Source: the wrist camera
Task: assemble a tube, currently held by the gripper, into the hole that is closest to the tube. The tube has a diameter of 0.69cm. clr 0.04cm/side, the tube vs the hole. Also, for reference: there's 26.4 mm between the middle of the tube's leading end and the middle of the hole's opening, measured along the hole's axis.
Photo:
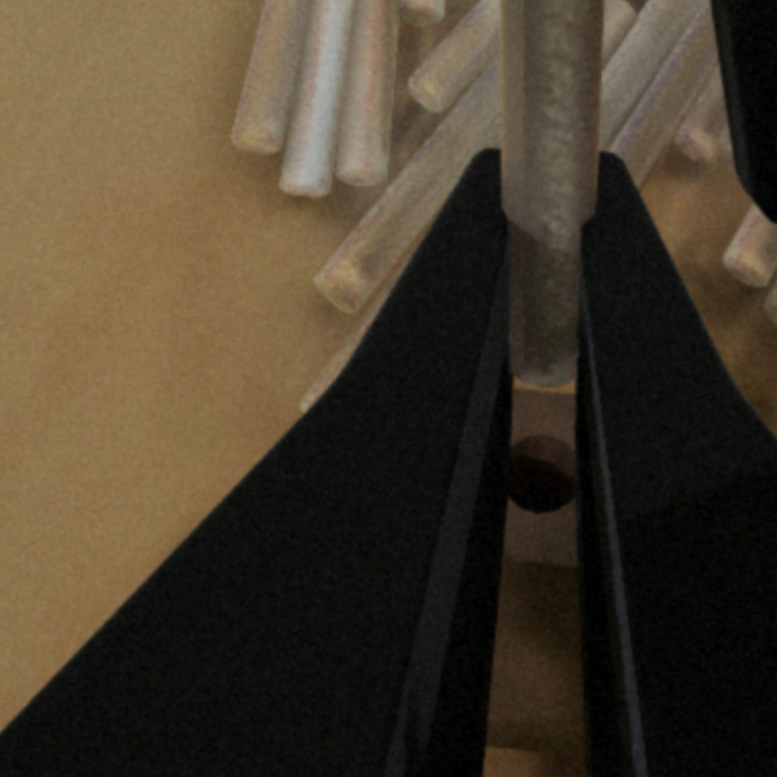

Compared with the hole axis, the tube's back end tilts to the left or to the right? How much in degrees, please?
Left, 1 degree
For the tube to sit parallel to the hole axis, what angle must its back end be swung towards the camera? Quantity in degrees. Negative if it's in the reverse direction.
+4
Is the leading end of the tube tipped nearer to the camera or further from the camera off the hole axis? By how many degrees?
Nearer, 4 degrees
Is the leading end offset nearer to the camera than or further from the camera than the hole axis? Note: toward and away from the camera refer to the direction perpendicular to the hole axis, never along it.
Nearer
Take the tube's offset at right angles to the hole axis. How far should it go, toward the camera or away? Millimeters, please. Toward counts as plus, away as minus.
-6 mm
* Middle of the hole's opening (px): (541, 472)
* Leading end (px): (546, 353)
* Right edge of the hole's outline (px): (582, 474)
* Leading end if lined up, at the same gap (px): (547, 289)
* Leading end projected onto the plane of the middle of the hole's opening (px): (540, 537)
